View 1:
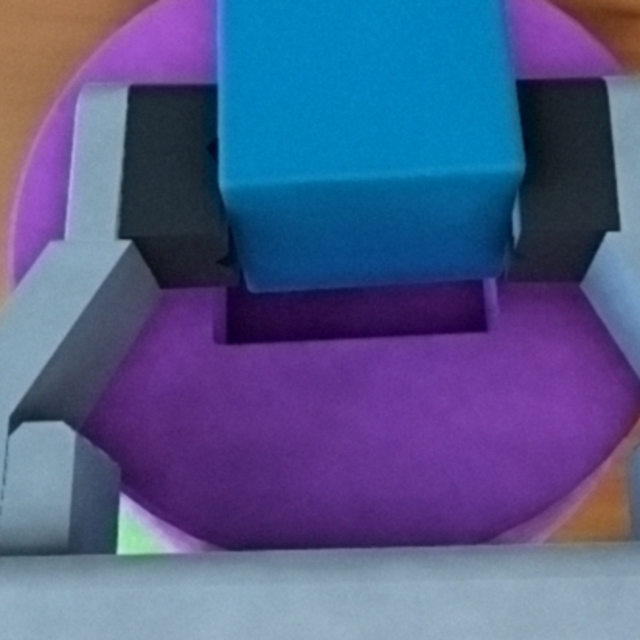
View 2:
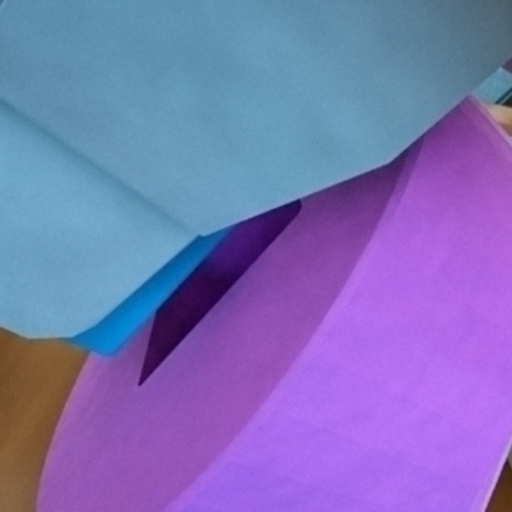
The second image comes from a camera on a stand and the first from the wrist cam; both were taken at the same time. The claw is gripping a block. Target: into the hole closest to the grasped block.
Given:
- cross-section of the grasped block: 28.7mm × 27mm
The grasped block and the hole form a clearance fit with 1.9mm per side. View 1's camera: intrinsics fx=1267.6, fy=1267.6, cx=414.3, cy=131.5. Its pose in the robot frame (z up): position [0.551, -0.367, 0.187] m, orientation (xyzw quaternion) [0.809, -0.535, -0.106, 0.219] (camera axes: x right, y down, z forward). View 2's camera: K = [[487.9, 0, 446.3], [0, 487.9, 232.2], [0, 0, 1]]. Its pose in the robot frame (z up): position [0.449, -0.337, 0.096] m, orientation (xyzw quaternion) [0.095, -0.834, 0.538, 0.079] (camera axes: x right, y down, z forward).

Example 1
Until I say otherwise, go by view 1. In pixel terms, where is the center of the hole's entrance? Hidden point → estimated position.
(352, 214)

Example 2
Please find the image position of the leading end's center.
(369, 179)

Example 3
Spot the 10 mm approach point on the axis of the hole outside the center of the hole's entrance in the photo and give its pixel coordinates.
(350, 176)

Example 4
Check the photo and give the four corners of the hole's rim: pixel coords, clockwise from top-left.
(216, 107), (477, 97), (500, 331), (212, 345)

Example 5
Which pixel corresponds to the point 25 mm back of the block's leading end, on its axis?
(365, 71)

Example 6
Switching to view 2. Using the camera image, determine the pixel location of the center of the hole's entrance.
(222, 237)

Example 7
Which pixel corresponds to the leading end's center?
(189, 232)

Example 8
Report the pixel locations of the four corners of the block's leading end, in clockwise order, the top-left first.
(248, 136), (254, 208), (110, 361), (145, 249)

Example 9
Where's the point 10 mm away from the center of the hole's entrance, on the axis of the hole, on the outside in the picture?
(155, 198)

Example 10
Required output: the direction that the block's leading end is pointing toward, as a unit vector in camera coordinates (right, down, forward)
[0.62, 0.54, 0.57]

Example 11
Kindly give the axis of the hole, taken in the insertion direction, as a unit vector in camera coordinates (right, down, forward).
[0.64, 0.53, 0.56]

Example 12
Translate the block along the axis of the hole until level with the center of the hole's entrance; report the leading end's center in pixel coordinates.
(210, 244)

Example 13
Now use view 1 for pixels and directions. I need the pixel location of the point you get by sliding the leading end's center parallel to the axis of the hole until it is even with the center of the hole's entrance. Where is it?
(369, 192)

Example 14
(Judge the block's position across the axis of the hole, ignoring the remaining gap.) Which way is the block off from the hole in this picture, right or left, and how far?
Right, 2.1 mm

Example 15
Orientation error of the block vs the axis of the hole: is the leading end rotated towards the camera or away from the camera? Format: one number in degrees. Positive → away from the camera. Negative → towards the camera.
1

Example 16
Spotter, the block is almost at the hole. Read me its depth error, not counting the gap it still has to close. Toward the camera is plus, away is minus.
-2.9 mm

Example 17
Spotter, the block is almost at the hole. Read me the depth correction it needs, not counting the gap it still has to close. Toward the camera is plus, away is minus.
+2.9 mm

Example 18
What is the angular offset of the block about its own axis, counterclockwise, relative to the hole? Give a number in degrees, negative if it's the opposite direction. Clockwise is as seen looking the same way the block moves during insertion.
1

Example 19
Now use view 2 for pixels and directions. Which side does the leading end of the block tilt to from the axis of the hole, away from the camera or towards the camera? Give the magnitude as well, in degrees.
Away, 1°

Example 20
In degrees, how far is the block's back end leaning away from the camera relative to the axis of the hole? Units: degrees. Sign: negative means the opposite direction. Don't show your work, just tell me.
-1
